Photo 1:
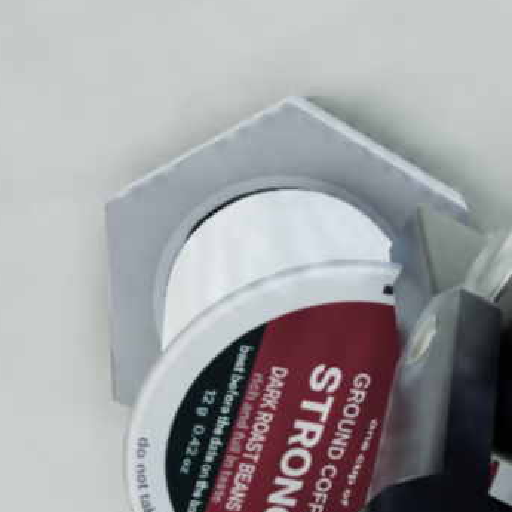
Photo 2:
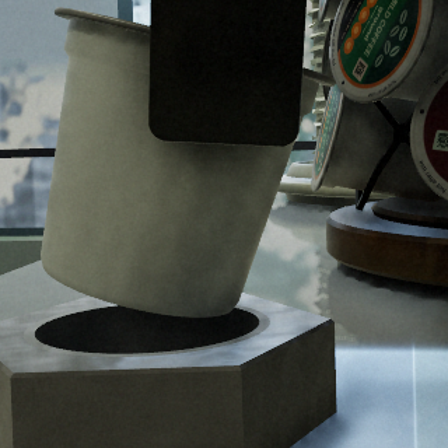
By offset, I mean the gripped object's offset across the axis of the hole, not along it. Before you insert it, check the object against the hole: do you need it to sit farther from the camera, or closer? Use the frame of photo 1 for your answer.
Farther

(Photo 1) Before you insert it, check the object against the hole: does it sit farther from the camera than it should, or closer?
Closer

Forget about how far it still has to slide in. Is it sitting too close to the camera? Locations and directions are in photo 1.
Yes

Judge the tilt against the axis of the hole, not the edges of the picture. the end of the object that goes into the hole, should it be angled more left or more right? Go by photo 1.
right

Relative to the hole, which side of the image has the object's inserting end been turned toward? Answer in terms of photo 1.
Left

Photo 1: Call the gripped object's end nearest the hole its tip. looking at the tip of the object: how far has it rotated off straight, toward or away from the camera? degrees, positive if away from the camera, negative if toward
-7°

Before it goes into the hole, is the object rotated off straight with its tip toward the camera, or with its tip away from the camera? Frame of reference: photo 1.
It's rotated with its tip toward the camera.

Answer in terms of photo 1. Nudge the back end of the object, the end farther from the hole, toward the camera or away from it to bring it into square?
Toward the camera
